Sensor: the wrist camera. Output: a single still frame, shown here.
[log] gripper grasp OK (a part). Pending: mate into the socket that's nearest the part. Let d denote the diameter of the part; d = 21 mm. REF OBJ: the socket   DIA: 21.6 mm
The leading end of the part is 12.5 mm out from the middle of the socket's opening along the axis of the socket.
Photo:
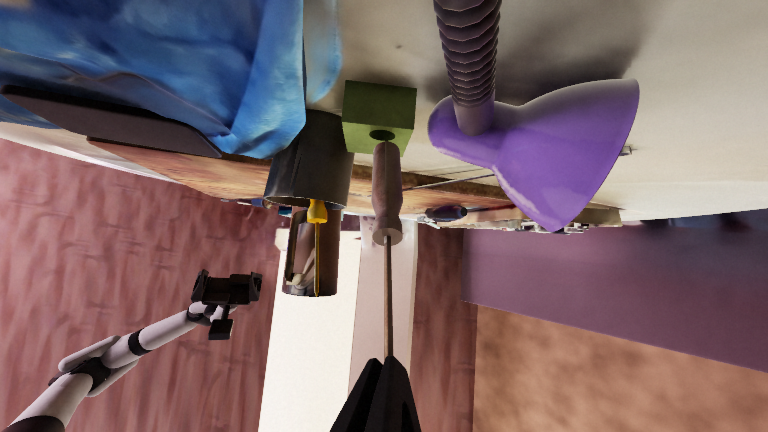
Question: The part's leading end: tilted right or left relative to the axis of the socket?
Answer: Left

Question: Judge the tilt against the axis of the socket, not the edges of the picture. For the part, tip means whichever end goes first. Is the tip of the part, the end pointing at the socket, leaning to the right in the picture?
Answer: No

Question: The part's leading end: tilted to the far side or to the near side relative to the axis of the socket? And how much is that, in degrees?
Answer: Far side, 35°
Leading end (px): (386, 149)
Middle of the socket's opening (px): (382, 135)
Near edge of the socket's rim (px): (382, 129)
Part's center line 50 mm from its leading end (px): (387, 193)
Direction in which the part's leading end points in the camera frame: [0.00, -0.75, 0.66]
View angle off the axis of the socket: 67°
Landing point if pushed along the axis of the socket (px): (387, 134)
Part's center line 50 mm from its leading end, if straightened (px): (381, 211)
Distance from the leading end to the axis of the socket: 4.9 mm
